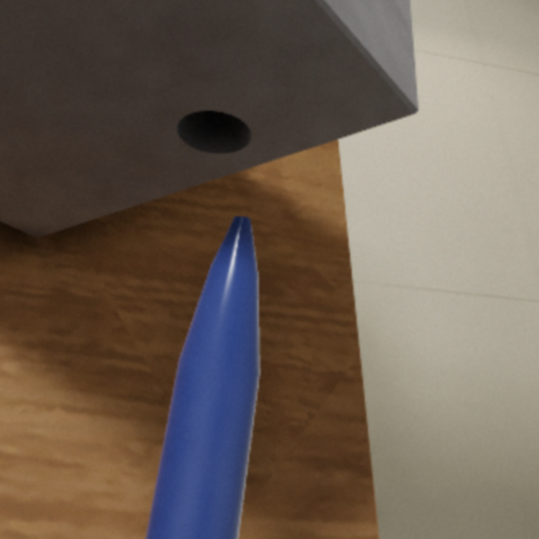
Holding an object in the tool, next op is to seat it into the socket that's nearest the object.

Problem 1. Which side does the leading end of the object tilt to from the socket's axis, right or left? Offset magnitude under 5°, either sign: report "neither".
neither

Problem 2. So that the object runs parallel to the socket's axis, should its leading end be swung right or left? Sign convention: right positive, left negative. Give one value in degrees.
-3

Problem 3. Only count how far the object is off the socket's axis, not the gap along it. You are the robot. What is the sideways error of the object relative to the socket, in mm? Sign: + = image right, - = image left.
+6.0 mm

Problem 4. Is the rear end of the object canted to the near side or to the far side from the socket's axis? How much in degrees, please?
13° to the far side

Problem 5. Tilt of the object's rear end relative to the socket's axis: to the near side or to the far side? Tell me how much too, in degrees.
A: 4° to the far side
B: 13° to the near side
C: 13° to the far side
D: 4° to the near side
C

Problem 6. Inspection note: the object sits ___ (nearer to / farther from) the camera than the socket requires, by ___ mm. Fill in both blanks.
Nearer to, 2.6 mm

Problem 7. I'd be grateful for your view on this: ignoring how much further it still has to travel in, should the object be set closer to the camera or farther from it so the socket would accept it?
farther

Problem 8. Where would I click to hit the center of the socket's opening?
(214, 133)

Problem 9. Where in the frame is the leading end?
(242, 218)

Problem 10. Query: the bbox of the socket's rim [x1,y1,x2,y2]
[176, 110, 251, 153]

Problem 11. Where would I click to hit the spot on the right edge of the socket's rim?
(251, 137)

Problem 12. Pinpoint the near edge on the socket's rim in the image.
(215, 111)

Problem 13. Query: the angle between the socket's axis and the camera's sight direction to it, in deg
56

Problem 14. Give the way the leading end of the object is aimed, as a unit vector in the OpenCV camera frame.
[0.18, -0.94, 0.28]

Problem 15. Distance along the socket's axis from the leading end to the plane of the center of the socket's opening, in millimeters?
16.0 mm

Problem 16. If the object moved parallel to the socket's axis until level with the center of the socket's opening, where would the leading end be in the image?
(251, 128)
